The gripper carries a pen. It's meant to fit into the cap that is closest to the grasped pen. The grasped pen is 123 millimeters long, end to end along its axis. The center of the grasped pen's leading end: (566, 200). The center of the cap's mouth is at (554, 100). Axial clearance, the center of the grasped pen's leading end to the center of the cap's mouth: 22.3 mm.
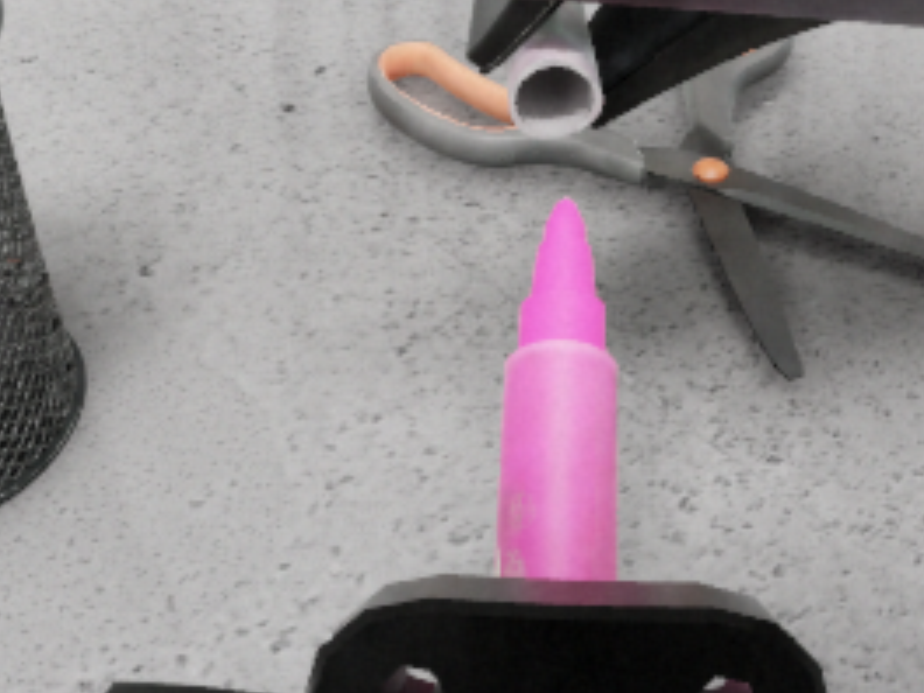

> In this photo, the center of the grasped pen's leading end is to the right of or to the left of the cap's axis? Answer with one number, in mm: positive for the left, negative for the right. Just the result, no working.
1
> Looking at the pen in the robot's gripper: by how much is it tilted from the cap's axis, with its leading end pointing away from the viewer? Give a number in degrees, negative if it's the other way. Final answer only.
-22
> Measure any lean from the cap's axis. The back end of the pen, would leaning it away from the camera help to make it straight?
No
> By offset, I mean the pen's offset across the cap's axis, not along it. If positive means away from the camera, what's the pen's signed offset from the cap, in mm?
+3 mm
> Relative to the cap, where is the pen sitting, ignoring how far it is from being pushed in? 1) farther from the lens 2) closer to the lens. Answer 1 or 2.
1
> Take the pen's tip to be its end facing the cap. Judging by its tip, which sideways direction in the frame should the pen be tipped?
Left
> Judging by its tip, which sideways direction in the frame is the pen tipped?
Right
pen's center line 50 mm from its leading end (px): (556, 544)
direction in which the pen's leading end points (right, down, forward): [0.01, -0.80, 0.59]
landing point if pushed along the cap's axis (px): (553, 116)
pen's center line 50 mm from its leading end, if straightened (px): (608, 469)
